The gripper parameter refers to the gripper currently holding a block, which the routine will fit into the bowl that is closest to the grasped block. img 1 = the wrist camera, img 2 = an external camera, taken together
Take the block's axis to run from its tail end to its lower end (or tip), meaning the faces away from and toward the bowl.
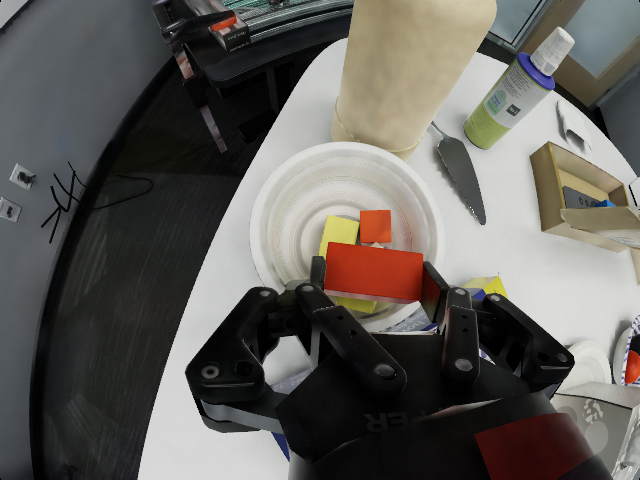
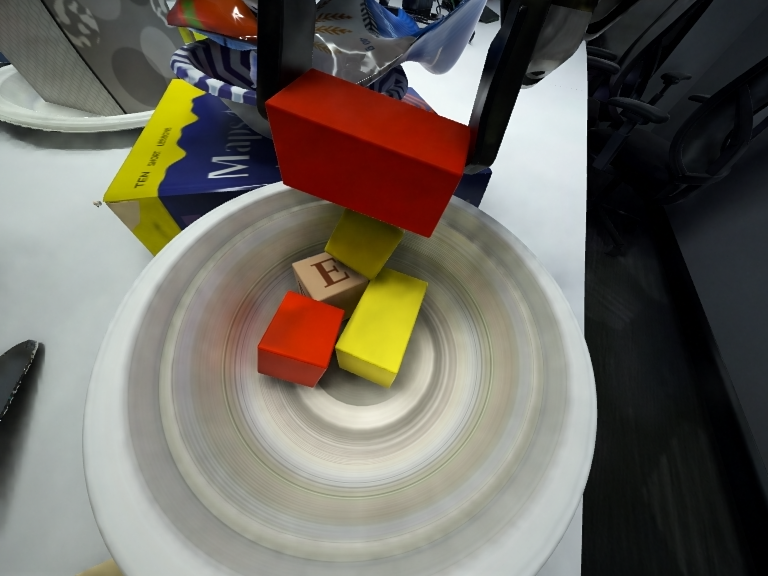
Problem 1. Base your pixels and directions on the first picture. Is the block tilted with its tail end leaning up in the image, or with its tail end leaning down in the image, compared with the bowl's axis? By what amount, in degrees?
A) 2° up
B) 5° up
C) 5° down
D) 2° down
B
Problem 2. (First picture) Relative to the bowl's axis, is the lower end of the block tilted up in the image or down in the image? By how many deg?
5° down
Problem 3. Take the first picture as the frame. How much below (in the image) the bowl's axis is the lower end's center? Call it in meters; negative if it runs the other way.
0.0393
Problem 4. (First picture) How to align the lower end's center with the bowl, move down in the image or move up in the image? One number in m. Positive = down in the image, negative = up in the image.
-0.0393
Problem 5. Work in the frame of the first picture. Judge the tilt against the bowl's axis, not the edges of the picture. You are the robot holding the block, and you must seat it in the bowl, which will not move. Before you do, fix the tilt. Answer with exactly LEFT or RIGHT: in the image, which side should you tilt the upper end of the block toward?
RIGHT
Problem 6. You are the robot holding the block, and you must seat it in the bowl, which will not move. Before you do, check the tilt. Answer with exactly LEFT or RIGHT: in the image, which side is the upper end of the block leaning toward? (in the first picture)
LEFT
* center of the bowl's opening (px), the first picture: (353, 228)
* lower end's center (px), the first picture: (368, 278)
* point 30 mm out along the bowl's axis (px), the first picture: (361, 215)
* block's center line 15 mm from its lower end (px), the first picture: (372, 274)
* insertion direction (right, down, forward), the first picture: [-0.06, 0.24, 0.97]
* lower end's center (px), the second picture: (368, 189)
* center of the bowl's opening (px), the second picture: (366, 291)
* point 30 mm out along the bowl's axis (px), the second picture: (370, 225)
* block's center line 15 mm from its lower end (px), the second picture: (373, 153)
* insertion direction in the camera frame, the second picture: [-0.10, 0.56, 0.82]
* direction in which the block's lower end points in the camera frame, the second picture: [-0.17, 0.47, 0.87]
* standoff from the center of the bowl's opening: 0.0146 m
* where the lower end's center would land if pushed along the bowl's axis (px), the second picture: (367, 218)
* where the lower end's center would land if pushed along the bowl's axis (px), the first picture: (364, 281)
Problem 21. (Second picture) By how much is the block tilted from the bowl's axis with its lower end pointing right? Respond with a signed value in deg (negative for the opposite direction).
-5
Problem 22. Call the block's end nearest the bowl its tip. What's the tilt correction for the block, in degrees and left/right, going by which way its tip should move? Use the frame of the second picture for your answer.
5° right
